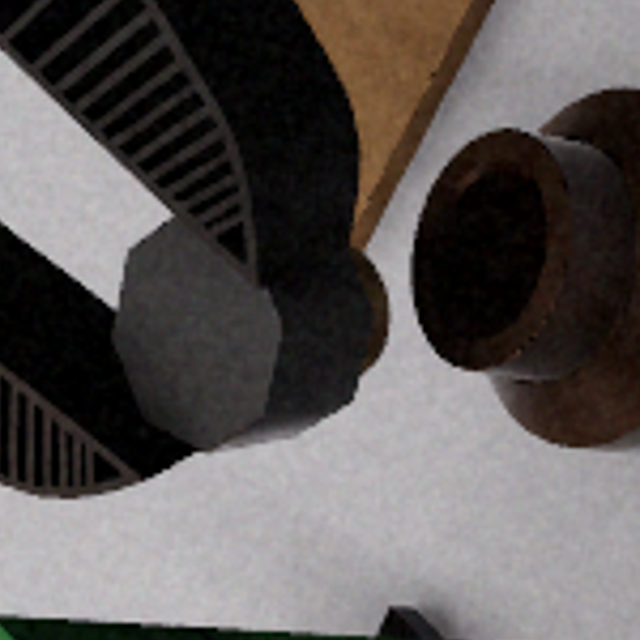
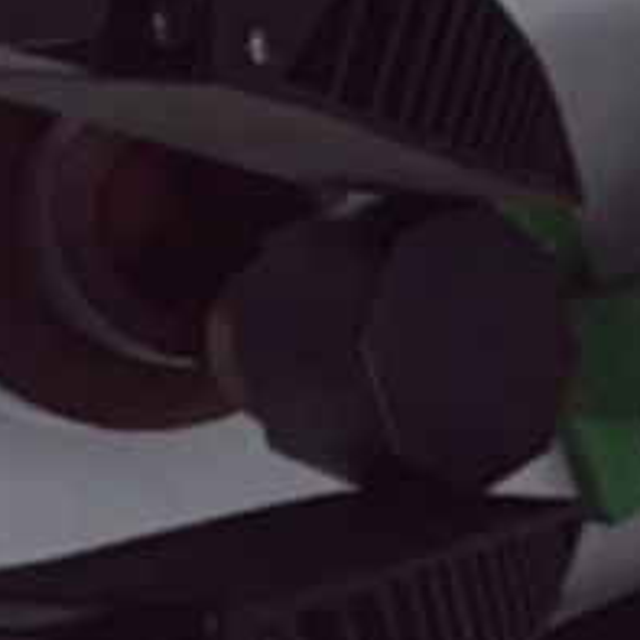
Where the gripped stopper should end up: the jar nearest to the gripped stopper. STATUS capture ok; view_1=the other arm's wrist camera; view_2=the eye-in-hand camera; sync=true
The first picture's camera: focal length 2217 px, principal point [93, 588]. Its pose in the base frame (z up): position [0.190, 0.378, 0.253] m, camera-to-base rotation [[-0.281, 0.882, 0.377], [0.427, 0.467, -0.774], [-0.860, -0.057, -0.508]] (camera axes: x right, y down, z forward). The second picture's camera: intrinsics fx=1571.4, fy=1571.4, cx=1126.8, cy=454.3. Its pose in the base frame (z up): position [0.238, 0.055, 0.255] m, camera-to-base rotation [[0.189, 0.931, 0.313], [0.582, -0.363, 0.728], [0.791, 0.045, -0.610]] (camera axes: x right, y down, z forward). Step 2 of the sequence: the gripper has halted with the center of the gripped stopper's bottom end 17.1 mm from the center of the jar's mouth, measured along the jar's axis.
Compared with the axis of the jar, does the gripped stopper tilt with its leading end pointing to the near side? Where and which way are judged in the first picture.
no

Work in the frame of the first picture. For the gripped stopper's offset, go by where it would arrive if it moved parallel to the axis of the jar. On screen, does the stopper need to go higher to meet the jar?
Yes

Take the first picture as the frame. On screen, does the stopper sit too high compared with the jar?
No

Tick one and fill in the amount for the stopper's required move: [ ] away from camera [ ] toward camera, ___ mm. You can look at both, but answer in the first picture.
Toward camera, 8.2 mm

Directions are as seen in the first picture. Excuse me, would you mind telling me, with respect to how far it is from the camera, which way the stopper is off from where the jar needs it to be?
Too far from the camera

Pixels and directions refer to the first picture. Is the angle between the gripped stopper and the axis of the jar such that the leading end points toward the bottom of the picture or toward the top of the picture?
up
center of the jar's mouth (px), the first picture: [485, 250]
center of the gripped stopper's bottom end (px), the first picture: [338, 312]
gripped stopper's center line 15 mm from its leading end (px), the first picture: [265, 322]
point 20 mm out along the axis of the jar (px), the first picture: [372, 230]
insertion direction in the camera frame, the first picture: [0.86, 0.06, 0.51]
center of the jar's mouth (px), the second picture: [214, 223]
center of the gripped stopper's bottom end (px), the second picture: [281, 342]
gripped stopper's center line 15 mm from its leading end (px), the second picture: [382, 345]
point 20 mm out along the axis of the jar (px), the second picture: [291, 215]
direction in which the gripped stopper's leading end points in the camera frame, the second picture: [-0.94, -0.05, 0.35]
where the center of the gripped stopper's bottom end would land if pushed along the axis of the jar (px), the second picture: [216, 342]
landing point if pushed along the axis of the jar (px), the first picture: [434, 326]
